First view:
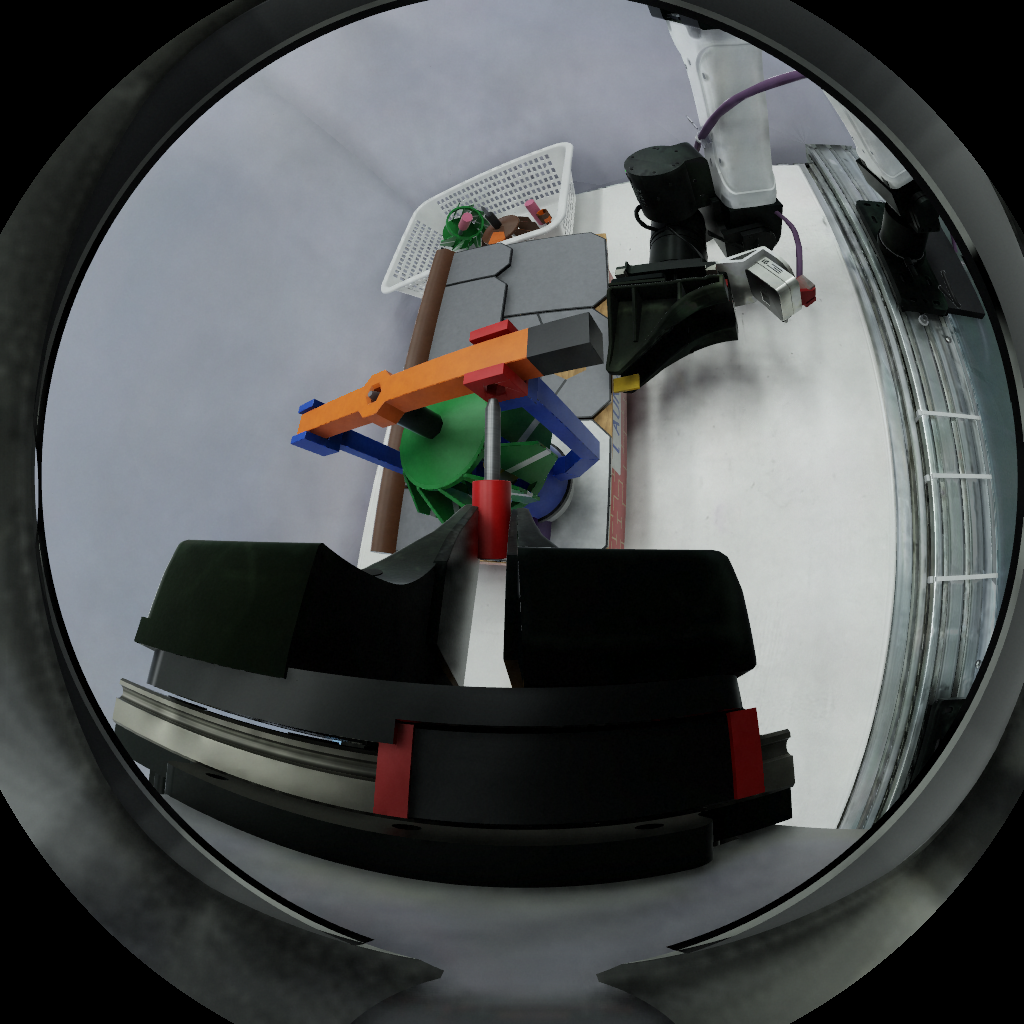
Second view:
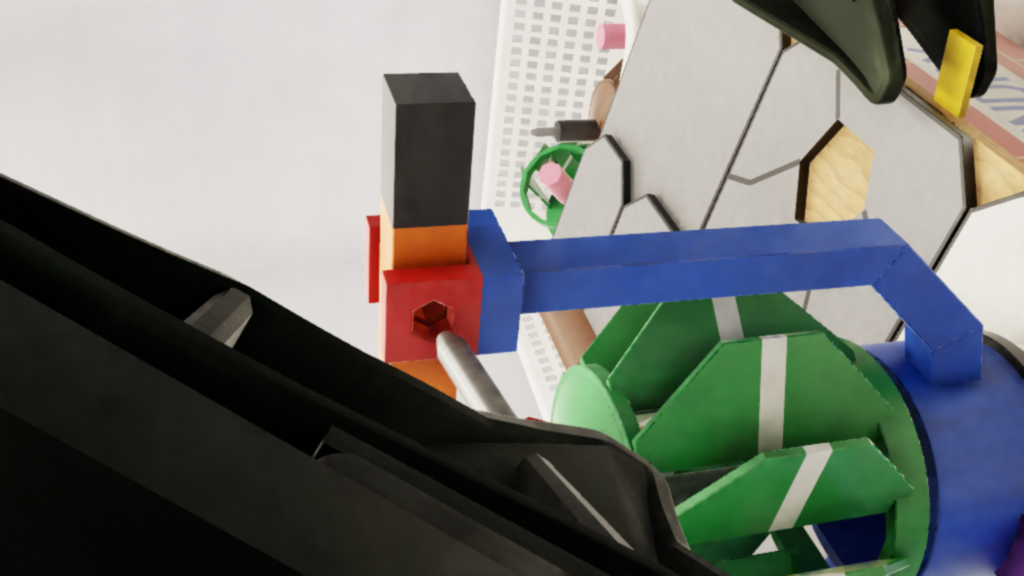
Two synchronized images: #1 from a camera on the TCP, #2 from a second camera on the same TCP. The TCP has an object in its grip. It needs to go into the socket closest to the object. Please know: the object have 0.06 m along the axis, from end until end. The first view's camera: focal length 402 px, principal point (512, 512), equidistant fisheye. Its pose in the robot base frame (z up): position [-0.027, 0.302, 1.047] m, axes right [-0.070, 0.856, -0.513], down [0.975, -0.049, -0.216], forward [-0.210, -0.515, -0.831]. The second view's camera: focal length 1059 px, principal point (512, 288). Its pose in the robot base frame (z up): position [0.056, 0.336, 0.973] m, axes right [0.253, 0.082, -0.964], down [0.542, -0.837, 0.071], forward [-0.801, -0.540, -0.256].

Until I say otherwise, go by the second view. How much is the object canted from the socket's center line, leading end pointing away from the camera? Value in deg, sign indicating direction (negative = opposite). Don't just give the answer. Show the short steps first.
Leading end at (444, 337)
20 mm back along its center line: (488, 405)
If it were straight, that would be at (468, 405)
The difference has a component of 8.0 px further from the camera
At about 4.37 px/mm, that's 8.0 / 4.37 = 1.8 mm
Its back end leans asin(1.8 / 20) = 5° that way, so its leading end points nearer to the camera
=> -5
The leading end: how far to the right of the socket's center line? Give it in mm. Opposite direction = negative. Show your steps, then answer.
Leading end at (444, 337), socket at (433, 321)
Gap along the axis ≈ 2.9 mm
Pushed straight in, it lands at (440, 328)
Its miss has a component of 5.1 px to the right
Scale that way ≈ 5.37 px/mm
Offset = 5.1 / 5.37 = 0.9 mm
=> 0.9
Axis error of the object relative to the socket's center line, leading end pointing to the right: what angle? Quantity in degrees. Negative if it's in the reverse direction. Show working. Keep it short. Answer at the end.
Leading end at (444, 337)
20 mm back along its center line: (488, 405)
If it were straight, that would be at (468, 405)
The difference has a component of 18.6 px to the right
At about 5.87 px/mm, that's 18.6 / 5.87 = 3.2 mm
Its back end leans asin(3.2 / 20) = 9° that way, so its leading end points to the left
=> -9
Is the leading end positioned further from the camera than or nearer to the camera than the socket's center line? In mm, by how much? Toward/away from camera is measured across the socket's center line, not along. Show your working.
The second view: leading end at (444, 337), socket at (433, 321)
The first view: leading end at (493, 399), socket at (495, 389)
Let g be the gap along the axis, d the offset away from the second view's camera, and s the offset to the right in the second view
s ≈ 1.0 mm
In the second view it looks 3.4 mm out along the axis: 0.6 g + 0.8 d = 3.4
In the first view it looks 3.6 mm out along the axis: 0.87 g + 0.39 d + 0.28 s = 3.6
Solving: g = 2.9 mm, d = 2.1 mm
=> further, 2.1 mm
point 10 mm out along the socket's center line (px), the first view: (493, 413)
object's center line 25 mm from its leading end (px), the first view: (492, 463)
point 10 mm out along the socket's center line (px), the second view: (444, 353)
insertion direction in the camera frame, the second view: [-0.26, -0.54, 0.80]
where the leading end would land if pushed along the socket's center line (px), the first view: (493, 392)
